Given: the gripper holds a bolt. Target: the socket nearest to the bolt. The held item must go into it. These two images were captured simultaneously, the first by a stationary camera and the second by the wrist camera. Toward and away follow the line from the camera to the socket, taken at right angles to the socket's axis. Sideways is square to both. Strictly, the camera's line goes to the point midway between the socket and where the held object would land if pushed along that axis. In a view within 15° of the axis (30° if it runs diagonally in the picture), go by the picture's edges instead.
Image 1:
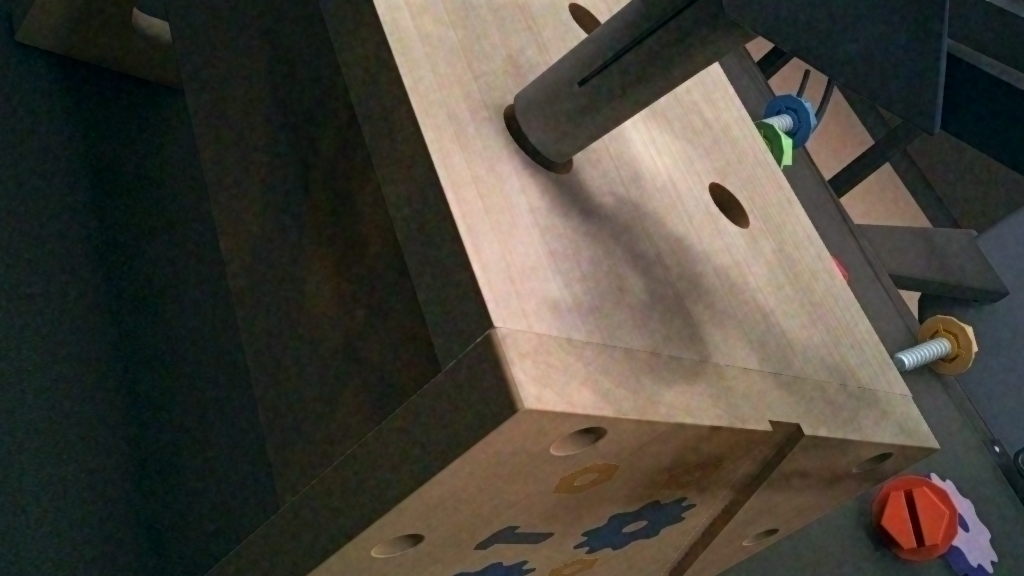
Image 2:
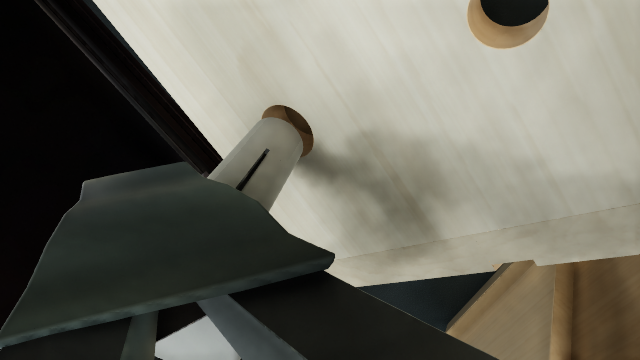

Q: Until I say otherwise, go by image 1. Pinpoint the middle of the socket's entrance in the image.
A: (539, 138)
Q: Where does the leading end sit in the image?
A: (540, 128)
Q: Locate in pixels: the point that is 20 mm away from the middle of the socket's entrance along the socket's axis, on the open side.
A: (616, 61)
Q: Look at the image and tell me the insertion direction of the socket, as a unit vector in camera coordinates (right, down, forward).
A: [-0.63, 0.57, 0.53]
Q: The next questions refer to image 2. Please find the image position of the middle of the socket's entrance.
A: (286, 132)
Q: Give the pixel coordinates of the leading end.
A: (278, 140)
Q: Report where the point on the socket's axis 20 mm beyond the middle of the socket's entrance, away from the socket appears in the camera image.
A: (243, 175)
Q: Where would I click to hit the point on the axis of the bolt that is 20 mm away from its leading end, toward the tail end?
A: (244, 187)
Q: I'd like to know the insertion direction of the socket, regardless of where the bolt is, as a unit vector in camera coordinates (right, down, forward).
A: [0.45, -0.58, 0.68]
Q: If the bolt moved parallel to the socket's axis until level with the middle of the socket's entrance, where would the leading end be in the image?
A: (282, 135)
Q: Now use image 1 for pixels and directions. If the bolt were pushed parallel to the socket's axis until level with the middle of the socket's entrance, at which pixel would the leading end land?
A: (531, 137)
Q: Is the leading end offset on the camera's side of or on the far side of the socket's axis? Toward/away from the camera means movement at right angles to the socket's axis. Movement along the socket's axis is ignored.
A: camera's side
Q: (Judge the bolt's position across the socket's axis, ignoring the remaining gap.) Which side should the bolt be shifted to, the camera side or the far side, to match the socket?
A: The far side, 2 mm.
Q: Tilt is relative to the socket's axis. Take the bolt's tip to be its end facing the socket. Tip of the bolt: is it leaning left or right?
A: Left.
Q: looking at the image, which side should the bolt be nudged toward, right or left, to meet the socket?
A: right
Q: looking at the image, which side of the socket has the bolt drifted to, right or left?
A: left
